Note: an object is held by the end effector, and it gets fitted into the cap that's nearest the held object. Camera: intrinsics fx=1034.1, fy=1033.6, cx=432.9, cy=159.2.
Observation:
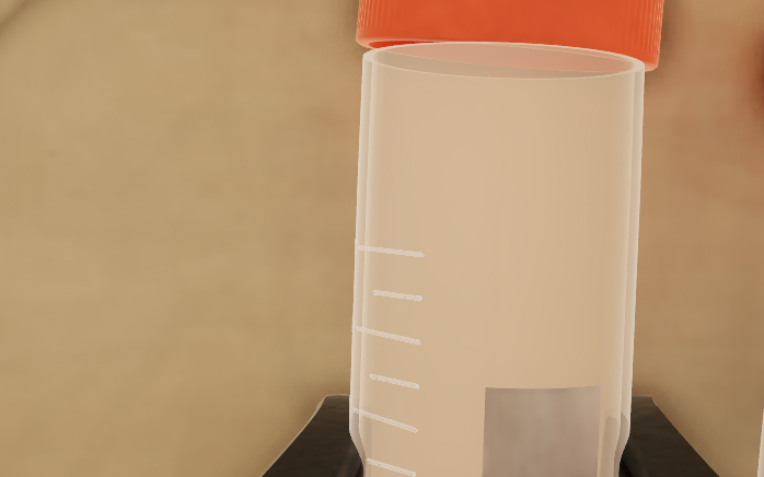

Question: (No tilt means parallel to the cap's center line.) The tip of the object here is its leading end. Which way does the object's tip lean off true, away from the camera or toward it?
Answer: Away
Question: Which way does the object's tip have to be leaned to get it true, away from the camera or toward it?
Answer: Toward
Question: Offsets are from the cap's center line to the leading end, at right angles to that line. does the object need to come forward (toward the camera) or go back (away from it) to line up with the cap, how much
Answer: back, 10.1 mm
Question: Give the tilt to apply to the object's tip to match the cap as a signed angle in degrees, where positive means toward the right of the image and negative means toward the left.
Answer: +3°
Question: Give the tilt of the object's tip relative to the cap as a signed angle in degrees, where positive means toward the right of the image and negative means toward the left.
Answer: -3°
